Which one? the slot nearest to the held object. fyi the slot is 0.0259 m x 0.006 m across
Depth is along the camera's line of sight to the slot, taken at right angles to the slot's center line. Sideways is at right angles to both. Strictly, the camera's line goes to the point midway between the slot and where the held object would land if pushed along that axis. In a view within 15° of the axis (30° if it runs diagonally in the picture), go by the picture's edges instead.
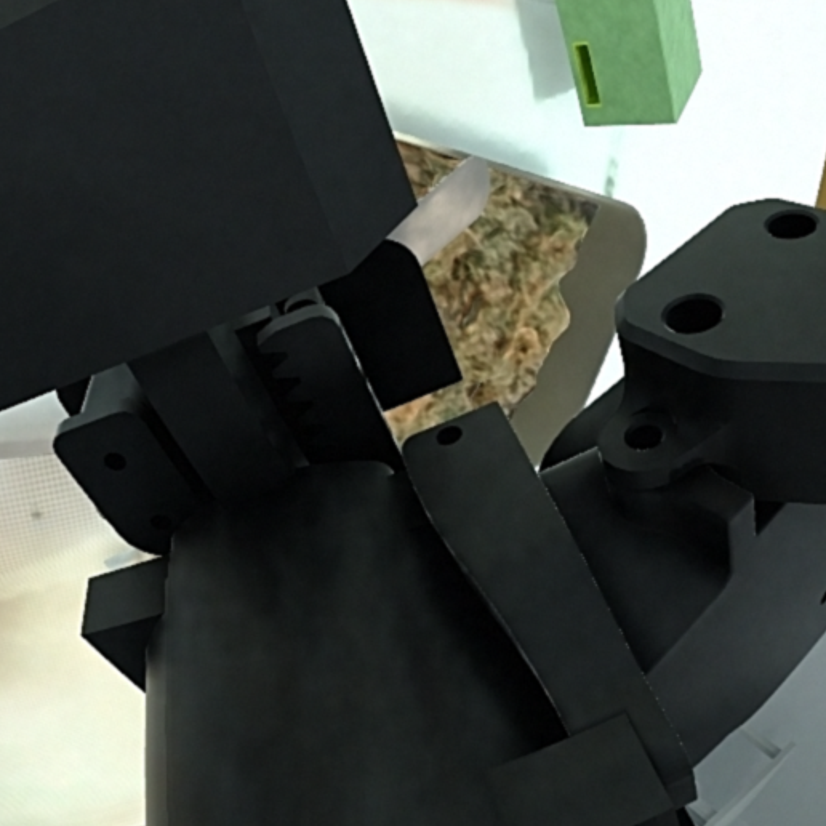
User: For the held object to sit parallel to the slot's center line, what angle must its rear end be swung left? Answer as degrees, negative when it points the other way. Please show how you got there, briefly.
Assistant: Leading end at (488, 174)
50 mm back along its center line: (389, 259)
If it were straight, that would be at (408, 268)
The difference has a component of 19.5 px left
At about 3.75 px/mm, that's 19.5 / 3.75 = 5.2 mm
Its rear end leans asin(5.2 / 50) = 6° that way, so its leading end points right
Answer: -6
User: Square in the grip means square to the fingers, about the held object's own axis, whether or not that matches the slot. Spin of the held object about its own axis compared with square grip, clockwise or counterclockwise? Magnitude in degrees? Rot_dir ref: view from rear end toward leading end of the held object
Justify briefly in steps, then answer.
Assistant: Across its leading end, its midline runs from (486, 159) to (491, 189)
Square in the fingers, that would run from (484, 159) to (493, 189)
So it's rolled about 9° clockwise
Answer: Clockwise, 9 degrees
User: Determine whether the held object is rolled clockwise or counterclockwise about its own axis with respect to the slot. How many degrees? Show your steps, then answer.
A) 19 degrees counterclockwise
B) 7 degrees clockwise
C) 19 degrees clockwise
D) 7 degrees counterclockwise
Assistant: Across its leading end, its midline runs from (486, 159) to (491, 189)
Matched to the slot, that would run from (484, 159) to (492, 189)
So it's rolled about 7° clockwise
Answer: B
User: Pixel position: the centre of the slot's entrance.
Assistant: (587, 74)
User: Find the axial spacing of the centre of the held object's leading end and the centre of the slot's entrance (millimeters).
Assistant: 85.1 mm
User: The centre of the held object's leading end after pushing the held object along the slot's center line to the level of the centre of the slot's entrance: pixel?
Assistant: (578, 70)
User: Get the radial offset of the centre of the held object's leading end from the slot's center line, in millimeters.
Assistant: 3.9 mm
